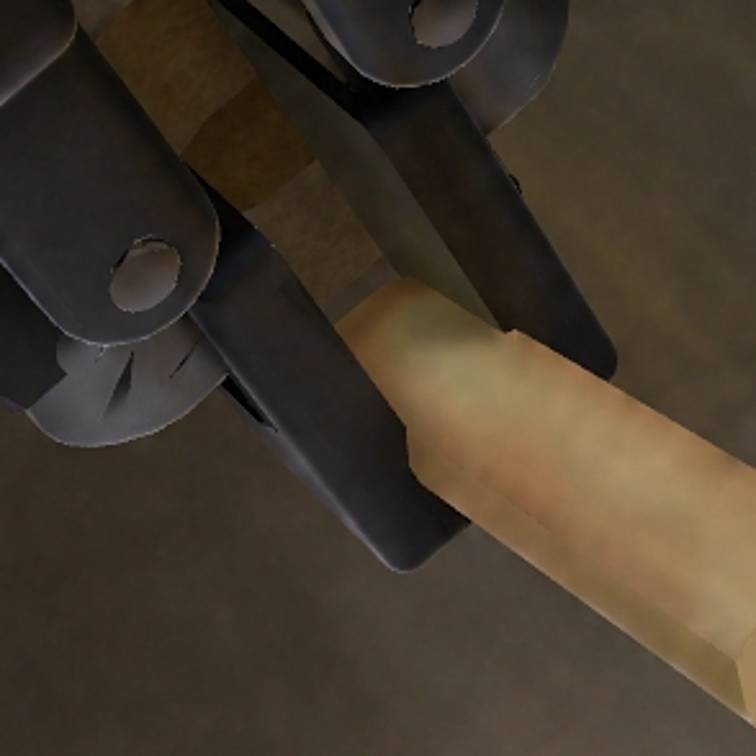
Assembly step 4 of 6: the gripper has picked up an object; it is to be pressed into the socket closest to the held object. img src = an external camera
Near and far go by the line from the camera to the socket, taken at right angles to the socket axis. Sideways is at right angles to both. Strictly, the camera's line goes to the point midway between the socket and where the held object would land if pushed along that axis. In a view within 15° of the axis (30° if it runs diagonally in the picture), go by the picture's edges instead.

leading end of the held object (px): (393, 355)
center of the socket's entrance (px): (265, 136)
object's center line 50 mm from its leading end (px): (665, 554)
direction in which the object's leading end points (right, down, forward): [-0.43, -0.23, 0.87]
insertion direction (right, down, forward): [-0.64, -0.57, 0.51]
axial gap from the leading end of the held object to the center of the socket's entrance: 17.8 mm
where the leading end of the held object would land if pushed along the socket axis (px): (258, 221)

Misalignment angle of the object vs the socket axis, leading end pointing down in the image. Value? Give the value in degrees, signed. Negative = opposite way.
3.9

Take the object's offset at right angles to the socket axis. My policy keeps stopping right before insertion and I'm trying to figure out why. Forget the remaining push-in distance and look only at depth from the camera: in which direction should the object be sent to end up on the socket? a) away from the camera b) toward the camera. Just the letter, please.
b

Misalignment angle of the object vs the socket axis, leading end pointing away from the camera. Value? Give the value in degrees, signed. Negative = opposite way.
31.0
